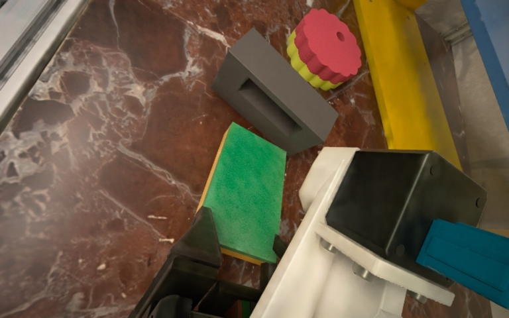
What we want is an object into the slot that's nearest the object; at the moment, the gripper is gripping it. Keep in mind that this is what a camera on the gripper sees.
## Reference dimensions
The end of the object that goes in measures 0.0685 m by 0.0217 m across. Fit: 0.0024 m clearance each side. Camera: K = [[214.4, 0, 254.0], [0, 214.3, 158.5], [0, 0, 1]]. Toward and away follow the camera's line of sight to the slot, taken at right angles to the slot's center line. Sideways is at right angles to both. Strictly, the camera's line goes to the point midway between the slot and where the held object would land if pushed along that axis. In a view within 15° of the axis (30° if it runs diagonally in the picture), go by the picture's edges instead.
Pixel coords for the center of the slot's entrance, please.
[269, 109]
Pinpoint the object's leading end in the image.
[255, 142]
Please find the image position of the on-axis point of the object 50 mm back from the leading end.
[247, 180]
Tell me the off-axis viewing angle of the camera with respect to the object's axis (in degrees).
47°
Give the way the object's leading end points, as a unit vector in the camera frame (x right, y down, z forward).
[0.16, -0.77, 0.62]
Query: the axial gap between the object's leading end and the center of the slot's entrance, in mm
21.2 mm
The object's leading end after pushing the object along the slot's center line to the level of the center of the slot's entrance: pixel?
[265, 129]
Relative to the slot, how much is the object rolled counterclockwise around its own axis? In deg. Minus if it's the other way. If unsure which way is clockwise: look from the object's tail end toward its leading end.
1
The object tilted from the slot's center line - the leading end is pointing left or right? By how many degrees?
left, 16°
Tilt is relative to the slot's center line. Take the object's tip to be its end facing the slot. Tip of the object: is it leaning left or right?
Left.
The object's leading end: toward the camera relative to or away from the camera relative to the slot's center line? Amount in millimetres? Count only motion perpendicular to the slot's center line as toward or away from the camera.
away, 32.6 mm
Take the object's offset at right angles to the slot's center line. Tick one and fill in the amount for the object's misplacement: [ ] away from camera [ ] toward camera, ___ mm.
Away from camera, 32.6 mm
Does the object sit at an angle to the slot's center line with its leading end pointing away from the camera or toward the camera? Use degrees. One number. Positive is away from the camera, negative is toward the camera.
16
